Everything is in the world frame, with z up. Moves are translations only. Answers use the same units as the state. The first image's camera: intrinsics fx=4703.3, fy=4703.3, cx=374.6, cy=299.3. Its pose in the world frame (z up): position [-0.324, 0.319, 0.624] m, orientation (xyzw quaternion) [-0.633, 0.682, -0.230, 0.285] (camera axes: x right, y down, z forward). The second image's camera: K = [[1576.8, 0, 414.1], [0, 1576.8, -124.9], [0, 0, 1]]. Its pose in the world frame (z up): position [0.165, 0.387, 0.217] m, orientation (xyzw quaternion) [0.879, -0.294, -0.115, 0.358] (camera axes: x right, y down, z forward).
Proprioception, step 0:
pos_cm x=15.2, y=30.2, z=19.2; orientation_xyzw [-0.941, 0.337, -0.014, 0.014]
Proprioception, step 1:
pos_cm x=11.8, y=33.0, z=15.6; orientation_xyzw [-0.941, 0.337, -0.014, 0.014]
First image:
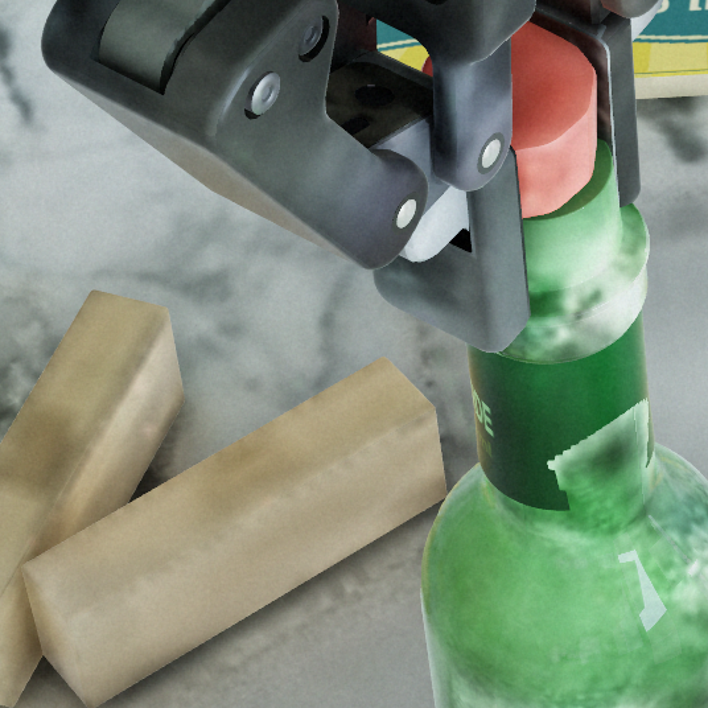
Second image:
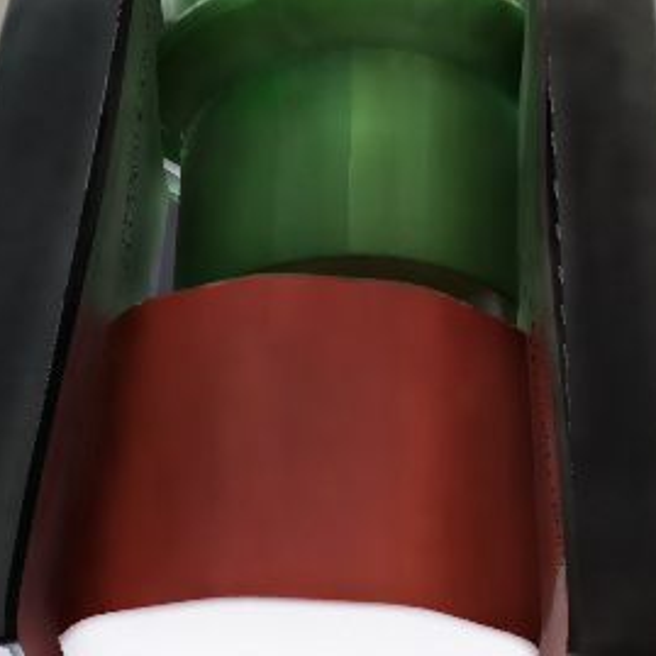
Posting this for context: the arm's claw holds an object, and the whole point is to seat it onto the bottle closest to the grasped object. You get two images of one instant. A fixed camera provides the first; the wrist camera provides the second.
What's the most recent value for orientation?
[-0.941, 0.337, -0.014, 0.014]

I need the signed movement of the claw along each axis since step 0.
x=-3.4, y=2.8, z=-3.6

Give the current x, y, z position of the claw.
x=11.8, y=33.0, z=15.6

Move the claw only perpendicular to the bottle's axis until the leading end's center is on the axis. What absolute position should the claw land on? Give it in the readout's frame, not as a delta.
x=11.8, y=32.6, z=15.6
